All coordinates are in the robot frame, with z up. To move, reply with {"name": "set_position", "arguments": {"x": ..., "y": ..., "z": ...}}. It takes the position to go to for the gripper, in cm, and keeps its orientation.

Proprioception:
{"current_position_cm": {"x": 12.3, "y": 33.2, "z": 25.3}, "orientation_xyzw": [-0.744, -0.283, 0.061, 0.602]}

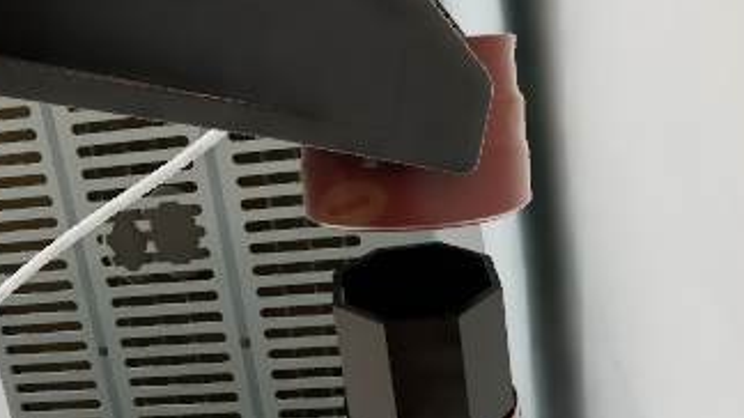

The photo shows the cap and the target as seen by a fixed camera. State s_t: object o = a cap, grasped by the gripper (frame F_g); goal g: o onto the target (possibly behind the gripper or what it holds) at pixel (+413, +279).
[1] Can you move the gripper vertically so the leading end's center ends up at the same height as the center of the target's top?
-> {"name": "set_position", "arguments": {"x": 12.3, "y": 33.2, "z": 24.0}}

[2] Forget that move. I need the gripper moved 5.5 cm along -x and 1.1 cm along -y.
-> {"name": "set_position", "arguments": {"x": 6.8, "y": 32.1, "z": 25.3}}
